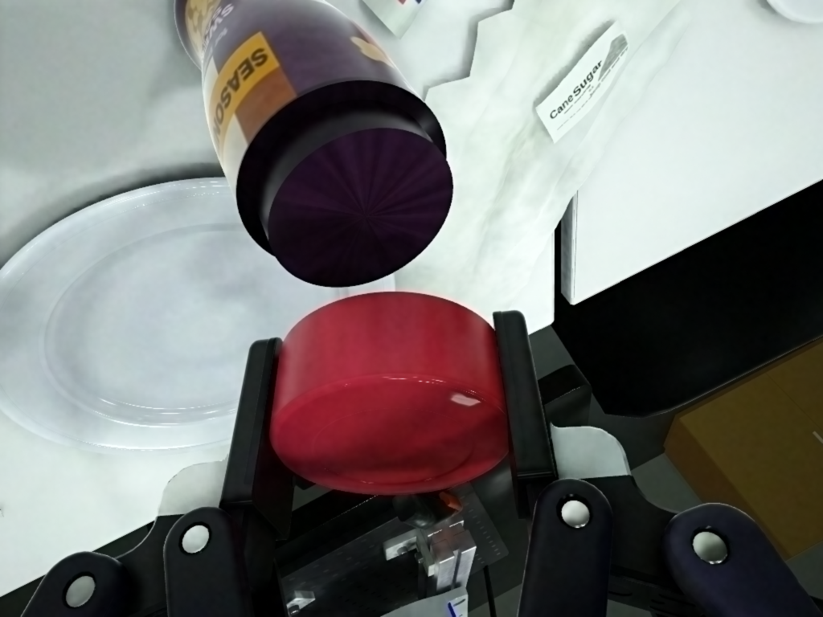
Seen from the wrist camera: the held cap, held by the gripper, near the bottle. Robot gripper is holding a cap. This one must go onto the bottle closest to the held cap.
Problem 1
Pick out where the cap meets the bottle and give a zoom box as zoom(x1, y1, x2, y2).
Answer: zoom(50, 60, 540, 550)
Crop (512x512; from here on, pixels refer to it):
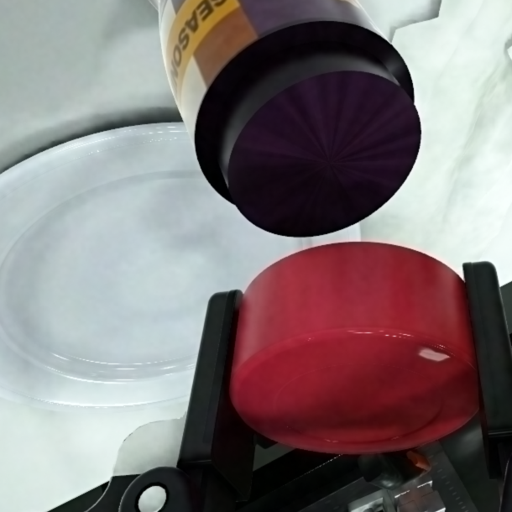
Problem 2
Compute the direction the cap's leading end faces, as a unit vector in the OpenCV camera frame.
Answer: [-0.03, -0.75, 0.66]
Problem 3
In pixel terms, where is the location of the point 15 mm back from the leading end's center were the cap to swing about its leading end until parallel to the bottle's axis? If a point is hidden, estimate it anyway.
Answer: x=385, y=376
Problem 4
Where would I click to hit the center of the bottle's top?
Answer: x=329, y=163
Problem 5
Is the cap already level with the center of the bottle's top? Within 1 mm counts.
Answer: no
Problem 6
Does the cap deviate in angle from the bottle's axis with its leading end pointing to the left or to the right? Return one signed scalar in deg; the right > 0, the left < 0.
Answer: 20
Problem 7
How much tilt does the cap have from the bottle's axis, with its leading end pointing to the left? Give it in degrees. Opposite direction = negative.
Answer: -20
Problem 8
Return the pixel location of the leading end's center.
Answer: x=357, y=318
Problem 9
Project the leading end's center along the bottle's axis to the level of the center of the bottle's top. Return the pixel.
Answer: x=322, y=245
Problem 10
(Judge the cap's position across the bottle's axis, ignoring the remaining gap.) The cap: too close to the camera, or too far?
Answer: Too far
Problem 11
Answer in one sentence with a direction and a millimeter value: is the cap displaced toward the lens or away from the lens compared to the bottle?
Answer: It is displaced 22.6 mm away from the lens.
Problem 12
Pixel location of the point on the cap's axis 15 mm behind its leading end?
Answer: x=358, y=380
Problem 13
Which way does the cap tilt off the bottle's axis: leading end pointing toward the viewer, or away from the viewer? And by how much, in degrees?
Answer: 7 deg away
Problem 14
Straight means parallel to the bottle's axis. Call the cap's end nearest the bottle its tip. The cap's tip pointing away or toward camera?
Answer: away
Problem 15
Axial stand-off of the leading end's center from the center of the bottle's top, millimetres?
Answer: 22.5 mm
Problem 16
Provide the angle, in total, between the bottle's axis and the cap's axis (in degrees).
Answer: 21
